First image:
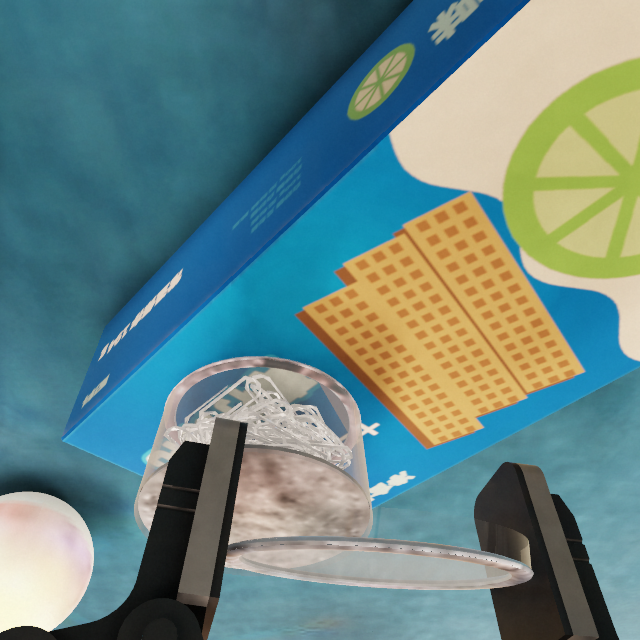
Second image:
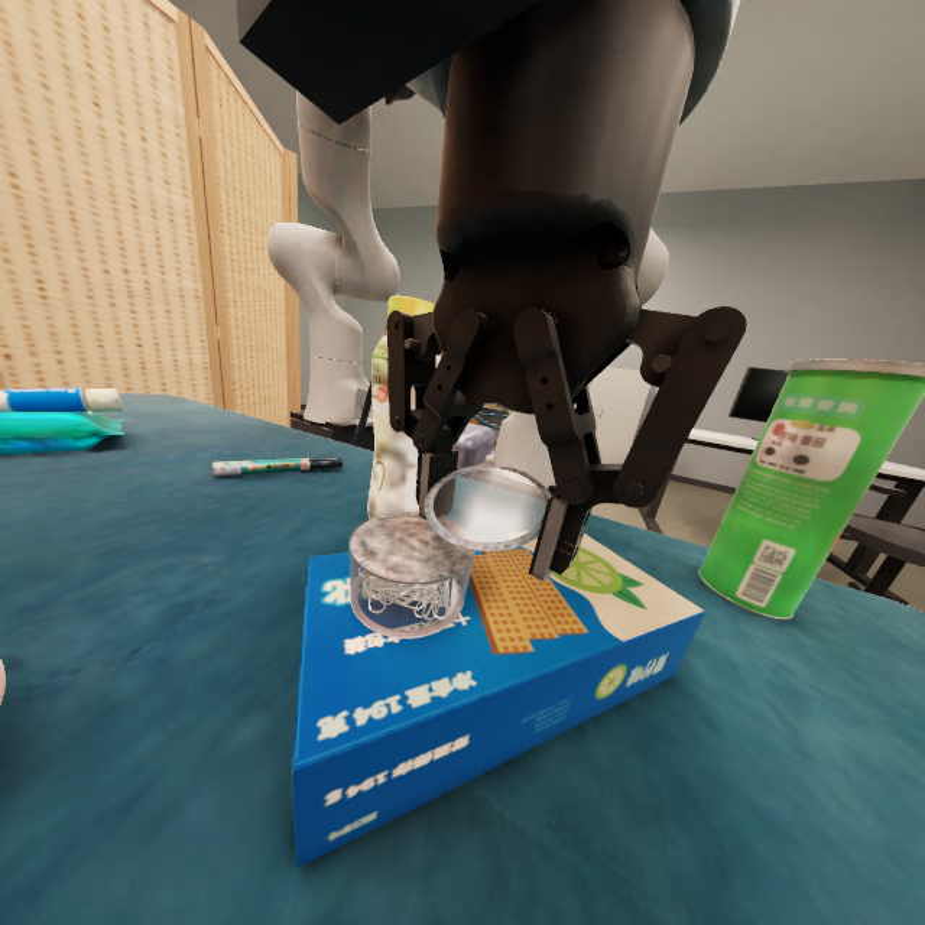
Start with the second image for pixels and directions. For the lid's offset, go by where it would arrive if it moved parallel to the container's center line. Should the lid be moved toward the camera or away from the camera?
toward the camera
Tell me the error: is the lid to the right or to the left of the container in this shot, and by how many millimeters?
To the right, 32.4 millimeters
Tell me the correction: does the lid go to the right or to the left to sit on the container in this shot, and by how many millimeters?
To the left, 32.4 millimeters
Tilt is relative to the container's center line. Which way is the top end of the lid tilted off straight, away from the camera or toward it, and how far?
Toward the camera, 17 degrees
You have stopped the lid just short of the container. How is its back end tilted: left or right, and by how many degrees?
Left, 10°
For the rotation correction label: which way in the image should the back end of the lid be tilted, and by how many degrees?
Right, 10°
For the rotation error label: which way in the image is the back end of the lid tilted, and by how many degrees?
Left, 10°
